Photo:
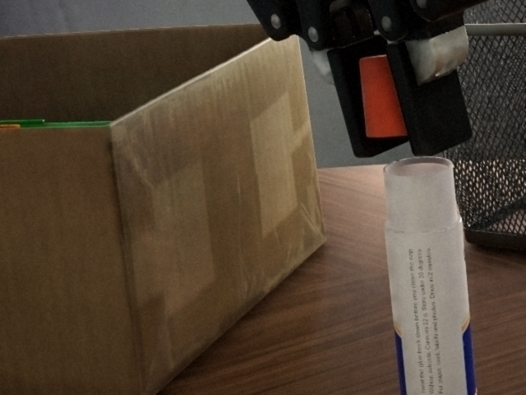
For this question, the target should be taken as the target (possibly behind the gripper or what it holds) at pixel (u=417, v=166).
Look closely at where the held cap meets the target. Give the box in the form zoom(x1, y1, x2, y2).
zoom(310, 80, 480, 250)
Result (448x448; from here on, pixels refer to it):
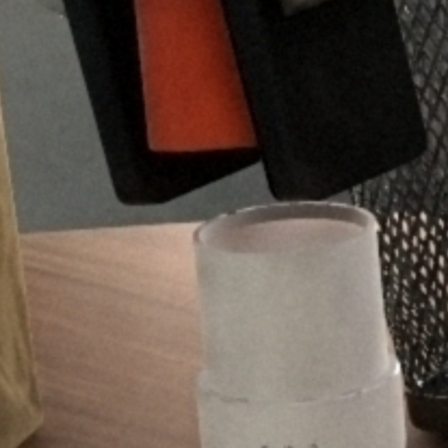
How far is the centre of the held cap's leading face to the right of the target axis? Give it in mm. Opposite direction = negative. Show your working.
Bottom at x=255, y=138, target at x=284, y=227
Gap along the axis ≈ 11.4 mm
Pushed straight on, it lands at x=263, y=226
Its miss has a component of 20.6 px left
Scale that way ≈ 7.97 px/mm
Offset = 20.6 / 7.97 = 2.6 mm
So: -2.6
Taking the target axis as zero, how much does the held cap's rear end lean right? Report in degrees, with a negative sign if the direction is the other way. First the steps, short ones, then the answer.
Bottom at x=255, y=138
10 mm back along its center line: x=246, y=59
If it were straight, that would be at x=247, y=61
The difference has a component of 0.9 px left
At about 8.03 px/mm, that's 0.9 / 8.03 = 0.1 mm
Its rear end leans asin(0.1 / 10) = 1° that way, so its bottom points right
So: -1
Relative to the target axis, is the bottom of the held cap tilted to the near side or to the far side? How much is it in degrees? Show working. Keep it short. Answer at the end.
Bottom at x=255, y=138
10 mm back along its center line: x=246, y=59
If it were straight, that would be at x=247, y=61
The difference has a component of 3.4 px to the far side
At about 1.86 px/mm, that's 3.4 / 1.86 = 1.8 mm
Its rear end leans asin(1.8 / 10) = 10° that way, so its bottom points to the near side
So: Near side, 10 degrees
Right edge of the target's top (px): x=376, y=218
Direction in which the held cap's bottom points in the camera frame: [0.11, 0.99, 0.10]
